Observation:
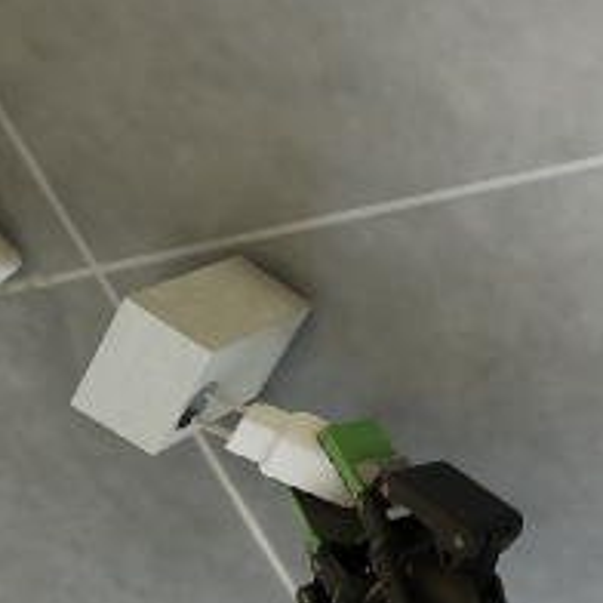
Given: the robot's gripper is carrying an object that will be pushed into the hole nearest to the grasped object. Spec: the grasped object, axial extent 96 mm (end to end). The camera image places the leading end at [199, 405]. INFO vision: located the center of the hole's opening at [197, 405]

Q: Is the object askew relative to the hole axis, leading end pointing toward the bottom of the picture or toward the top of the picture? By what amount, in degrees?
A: 10 degrees down

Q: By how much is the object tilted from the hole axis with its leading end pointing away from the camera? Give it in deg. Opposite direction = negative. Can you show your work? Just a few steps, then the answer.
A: If it were straight, the object would be seen about 73° from end-on
It's seen about 82° from end-on
Its rear end leans 82 - 73 = 9° further from the camera, so its leading end points nearer to the camera
Answer: -9
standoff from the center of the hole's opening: 0.9 mm
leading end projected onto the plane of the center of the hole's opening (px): [198, 404]
